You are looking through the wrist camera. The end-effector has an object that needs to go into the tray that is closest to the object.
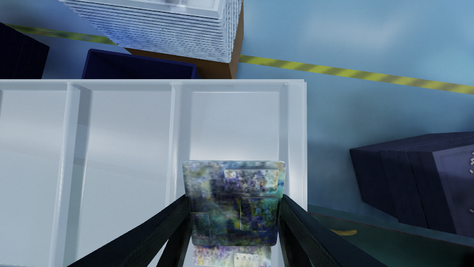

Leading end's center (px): [234, 207]
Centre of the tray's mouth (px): [230, 188]
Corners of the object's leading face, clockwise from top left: [181, 160], [286, 160], [276, 244], [192, 244]
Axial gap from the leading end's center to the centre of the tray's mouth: 21.4 mm
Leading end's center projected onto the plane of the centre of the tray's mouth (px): [236, 195]

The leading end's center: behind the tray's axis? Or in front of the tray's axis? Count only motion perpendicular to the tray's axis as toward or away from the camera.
Behind

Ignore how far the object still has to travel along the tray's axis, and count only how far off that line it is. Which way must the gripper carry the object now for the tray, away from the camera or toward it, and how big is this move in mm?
Toward the camera, 3.6 mm.

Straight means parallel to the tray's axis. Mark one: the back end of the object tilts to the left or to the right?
right

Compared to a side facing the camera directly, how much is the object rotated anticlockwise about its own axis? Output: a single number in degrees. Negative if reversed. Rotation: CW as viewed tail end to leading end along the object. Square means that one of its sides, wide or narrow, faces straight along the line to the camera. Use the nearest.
1

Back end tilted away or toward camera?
away

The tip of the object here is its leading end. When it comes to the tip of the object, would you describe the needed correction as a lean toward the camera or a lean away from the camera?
Away
